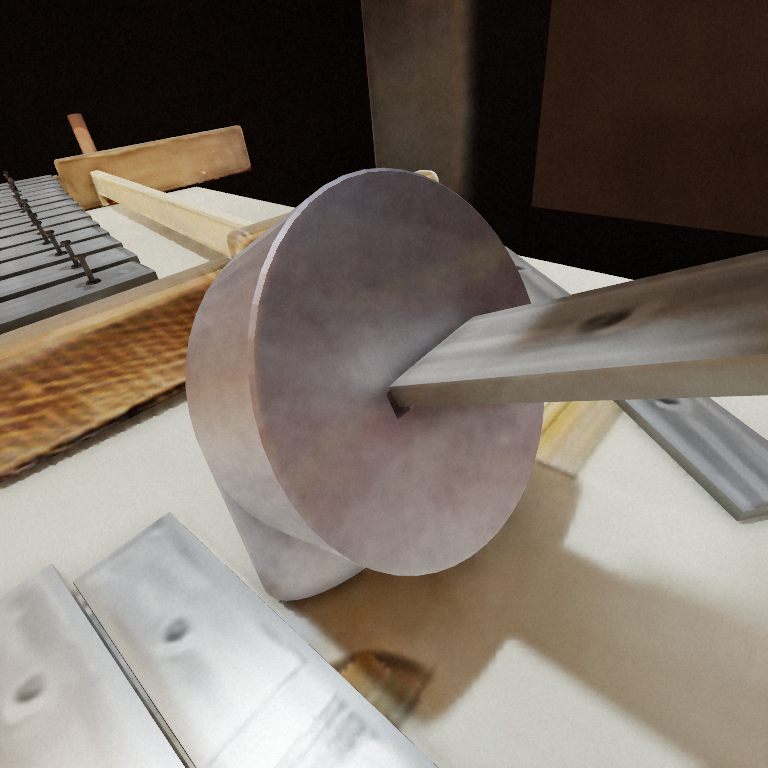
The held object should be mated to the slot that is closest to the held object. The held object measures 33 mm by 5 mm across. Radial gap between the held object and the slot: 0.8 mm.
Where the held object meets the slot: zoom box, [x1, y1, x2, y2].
[250, 100, 700, 550]
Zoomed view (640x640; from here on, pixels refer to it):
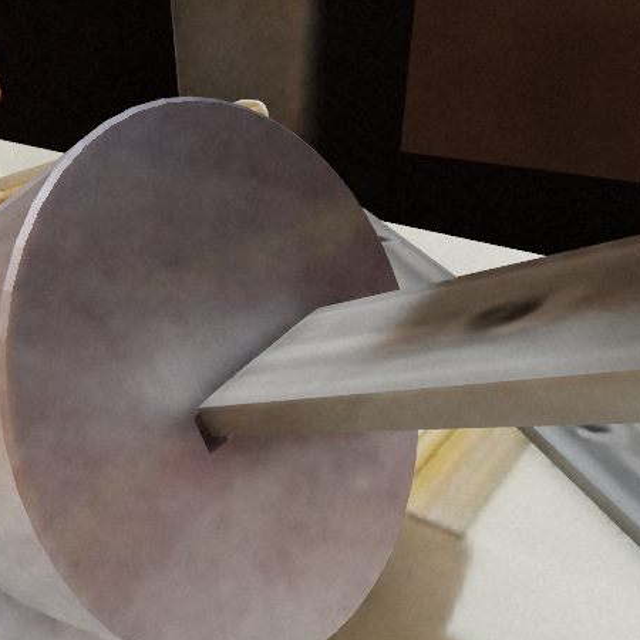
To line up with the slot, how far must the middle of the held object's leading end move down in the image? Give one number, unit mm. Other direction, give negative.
2.5
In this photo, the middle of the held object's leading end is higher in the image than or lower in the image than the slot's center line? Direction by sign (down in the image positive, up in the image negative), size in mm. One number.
-2.5
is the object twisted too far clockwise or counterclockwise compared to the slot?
counterclockwise
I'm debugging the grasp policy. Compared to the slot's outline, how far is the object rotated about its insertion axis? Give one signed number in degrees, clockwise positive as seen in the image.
-3°
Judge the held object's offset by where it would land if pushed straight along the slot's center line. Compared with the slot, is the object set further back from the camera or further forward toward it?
Further forward
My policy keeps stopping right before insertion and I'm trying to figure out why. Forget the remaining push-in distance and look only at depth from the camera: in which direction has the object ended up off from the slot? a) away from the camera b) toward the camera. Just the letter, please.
b
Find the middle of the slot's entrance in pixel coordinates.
(270, 381)
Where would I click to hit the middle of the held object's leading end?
(269, 365)
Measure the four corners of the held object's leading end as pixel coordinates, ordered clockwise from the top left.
(196, 406), (318, 305), (329, 331), (212, 436)
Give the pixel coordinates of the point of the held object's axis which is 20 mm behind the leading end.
(378, 349)
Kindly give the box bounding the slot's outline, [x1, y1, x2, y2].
[191, 319, 333, 455]
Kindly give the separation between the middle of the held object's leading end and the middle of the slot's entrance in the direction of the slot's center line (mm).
1.4
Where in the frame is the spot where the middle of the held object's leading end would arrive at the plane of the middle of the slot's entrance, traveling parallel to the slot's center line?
(263, 366)
